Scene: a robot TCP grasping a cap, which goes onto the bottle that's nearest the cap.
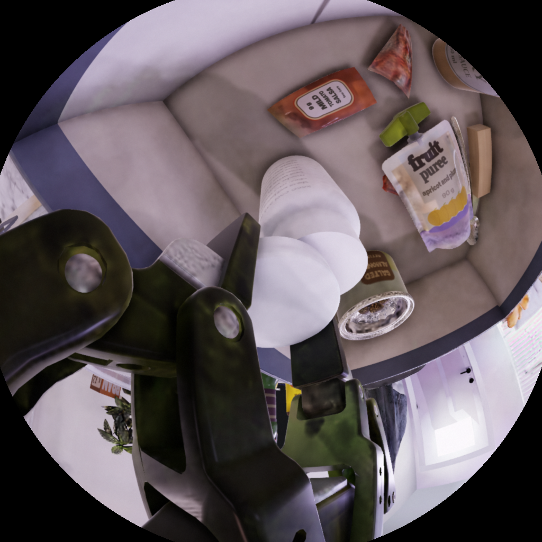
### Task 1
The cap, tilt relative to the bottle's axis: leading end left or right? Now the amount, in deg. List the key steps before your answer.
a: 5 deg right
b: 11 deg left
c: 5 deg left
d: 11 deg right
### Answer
Leading end at (272,290)
10 mm back along its center line: (275,309)
If it were straight, that would be at (273,312)
The difference has a component of 2.5 px right
At about 2.82 px/mm, that's 2.5 / 2.82 = 0.9 mm
Its back end leans asin(0.9 / 10) = 5° that way, so its leading end points left
So: c

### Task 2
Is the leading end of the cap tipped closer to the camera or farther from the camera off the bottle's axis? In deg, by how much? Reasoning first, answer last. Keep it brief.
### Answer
If it were straight, the cap would be seen about 52° from end-on
It's seen about 42° from end-on
Its back end leans 52 - 42 = 10° closer to the camera, so its leading end points farther from the camera
So: farther, 10 deg
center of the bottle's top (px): (321,273)
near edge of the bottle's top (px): (320,232)
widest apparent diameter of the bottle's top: 98 px
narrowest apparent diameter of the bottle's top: 67 px
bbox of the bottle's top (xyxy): [271, 231, 367, 301]
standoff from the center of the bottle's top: 6.7 mm
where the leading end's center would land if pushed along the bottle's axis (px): (272,278)
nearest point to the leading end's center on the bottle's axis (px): (324,285)
